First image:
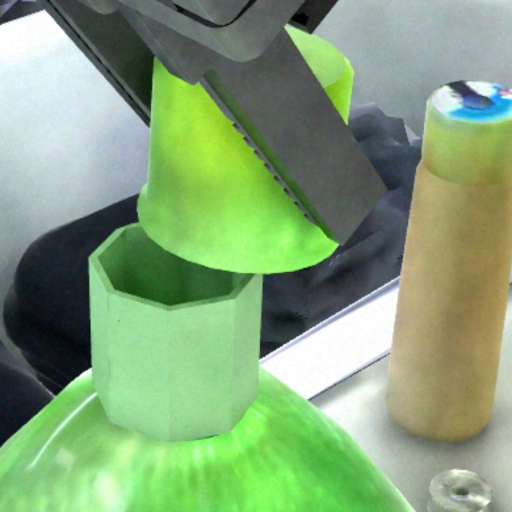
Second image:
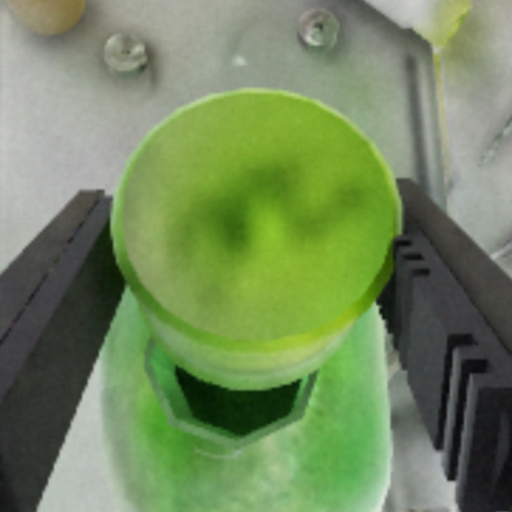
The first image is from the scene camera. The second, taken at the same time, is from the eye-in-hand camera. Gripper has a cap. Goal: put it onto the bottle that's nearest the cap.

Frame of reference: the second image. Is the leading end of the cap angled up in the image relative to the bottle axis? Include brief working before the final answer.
Leading end at [250, 277]
30 mm back along its center line: [242, 206]
If it were straight, that would be at [245, 224]
The difference has a component of 17.9 px up in the image
At about 8.15 px/mm, that's 17.9 / 8.15 = 2.2 mm
Its back end leans asin(2.2 / 30) = 4° that way, so its leading end points down in the image
Answer: No
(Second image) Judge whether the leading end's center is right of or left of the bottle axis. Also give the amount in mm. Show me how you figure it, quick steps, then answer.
Leading end at [250, 277], bottle at [233, 355]
Gap along the axis ≈ 4.6 mm
Pushed straight on, it lands at [250, 283]
Its miss has a component of 16.5 px right
Scale that way ≈ 5.93 px/mm
Offset = 16.5 / 5.93 = 2.8 mm
Answer: Right, 2.8 mm
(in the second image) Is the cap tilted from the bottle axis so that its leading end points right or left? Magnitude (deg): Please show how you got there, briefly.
Leading end at [250, 277]
30 mm back along its center line: [242, 206]
If it were straight, that would be at [245, 224]
The difference has a component of 2.8 px left
At about 8.46 px/mm, that's 2.8 / 8.46 = 0.3 mm
Its back end leans asin(0.3 / 30) = 1° that way, so its leading end points right
Answer: Right, 1 degree
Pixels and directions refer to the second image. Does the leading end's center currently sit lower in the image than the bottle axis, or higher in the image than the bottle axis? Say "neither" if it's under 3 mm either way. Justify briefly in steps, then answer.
Leading end at [250, 277], bottle at [233, 355]
Gap along the axis ≈ 4.6 mm
Pushed straight on, it lands at [250, 283]
Its miss has a component of 72.0 px up in the image
Scale that way ≈ 5.87 px/mm
Offset = 72.0 / 5.87 = 12.3 mm
Answer: Higher
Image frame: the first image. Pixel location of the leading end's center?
[240, 222]
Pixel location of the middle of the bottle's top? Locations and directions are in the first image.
[176, 260]
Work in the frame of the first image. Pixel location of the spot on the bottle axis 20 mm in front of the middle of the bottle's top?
[176, 162]
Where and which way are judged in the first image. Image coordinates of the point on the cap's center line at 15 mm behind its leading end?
[247, 147]
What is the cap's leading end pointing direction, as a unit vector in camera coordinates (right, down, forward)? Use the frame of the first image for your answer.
[-0.04, 0.84, 0.54]
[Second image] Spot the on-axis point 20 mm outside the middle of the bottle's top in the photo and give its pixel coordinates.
[227, 341]
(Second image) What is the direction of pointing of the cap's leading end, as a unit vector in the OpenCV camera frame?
[0.00, 0.23, 0.97]
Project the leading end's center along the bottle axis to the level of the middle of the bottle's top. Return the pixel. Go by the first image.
[239, 243]
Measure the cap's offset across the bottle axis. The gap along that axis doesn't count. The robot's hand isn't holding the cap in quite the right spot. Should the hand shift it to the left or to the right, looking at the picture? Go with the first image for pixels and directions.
It should shift it to the left.
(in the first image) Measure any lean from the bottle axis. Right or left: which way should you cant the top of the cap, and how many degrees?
Left, 3 degrees
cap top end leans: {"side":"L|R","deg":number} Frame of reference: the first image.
{"side":"R","deg":3}
